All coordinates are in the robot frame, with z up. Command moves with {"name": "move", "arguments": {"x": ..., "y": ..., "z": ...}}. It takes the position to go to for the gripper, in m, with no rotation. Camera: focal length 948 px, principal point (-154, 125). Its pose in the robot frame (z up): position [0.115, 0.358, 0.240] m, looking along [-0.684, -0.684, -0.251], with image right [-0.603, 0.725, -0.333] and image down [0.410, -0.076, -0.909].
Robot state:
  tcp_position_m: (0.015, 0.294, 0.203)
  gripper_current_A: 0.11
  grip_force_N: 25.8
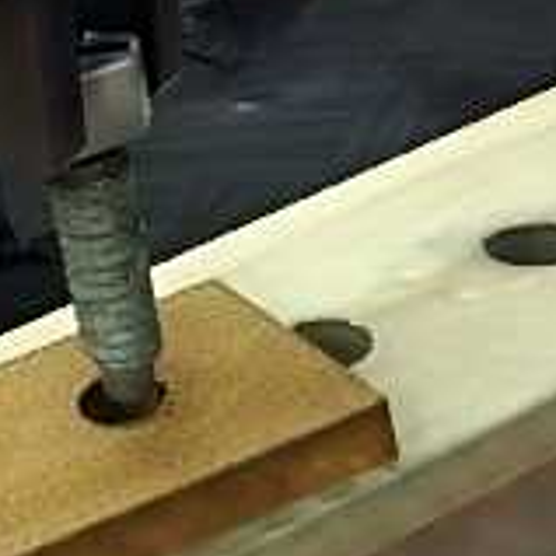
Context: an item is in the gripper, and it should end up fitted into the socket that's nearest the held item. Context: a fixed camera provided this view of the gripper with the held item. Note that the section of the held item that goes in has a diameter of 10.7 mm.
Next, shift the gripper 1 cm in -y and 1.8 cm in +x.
{"name": "move", "arguments": {"x": 0.033, "y": 0.284, "z": 0.203}}
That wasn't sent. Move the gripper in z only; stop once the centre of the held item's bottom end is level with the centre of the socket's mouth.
{"name": "move", "arguments": {"x": 0.015, "y": 0.294, "z": 0.201}}
